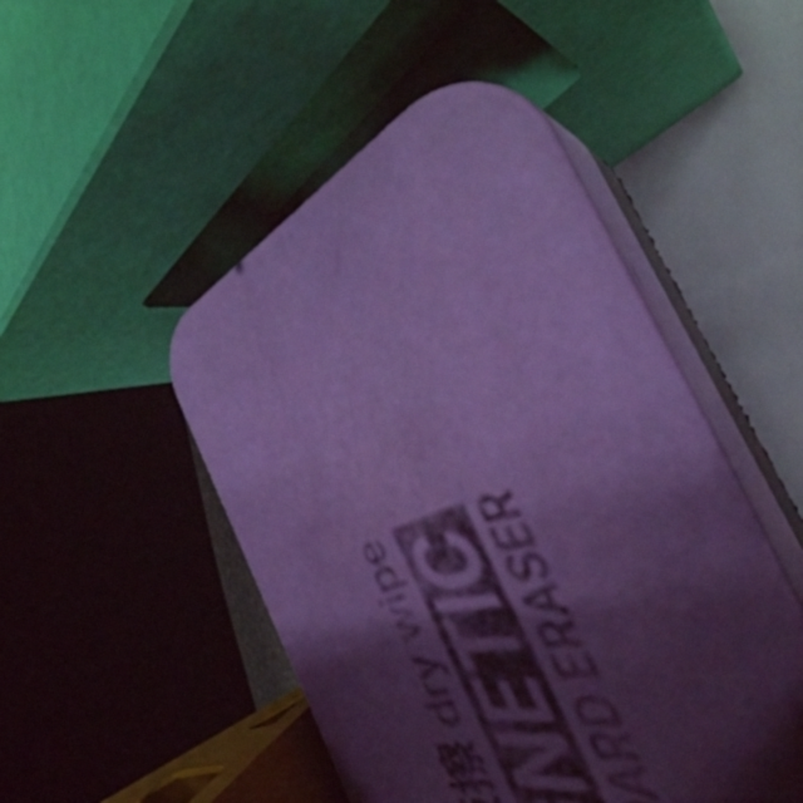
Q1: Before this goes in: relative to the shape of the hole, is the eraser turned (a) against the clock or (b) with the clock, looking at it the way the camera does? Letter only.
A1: b

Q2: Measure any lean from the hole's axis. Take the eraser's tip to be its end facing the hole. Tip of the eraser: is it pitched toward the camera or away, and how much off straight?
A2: Toward, 3°

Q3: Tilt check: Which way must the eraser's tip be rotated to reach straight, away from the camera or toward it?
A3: The tip must be rotated 3° away from the camera.

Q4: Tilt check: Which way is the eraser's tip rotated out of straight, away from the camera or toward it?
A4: The tip is rotated 3° toward the camera.

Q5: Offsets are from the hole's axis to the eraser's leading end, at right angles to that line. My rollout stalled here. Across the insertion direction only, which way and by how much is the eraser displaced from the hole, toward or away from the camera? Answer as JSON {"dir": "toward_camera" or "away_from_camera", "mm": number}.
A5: {"dir": "toward_camera", "mm": 4.5}

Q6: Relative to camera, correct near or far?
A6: Far
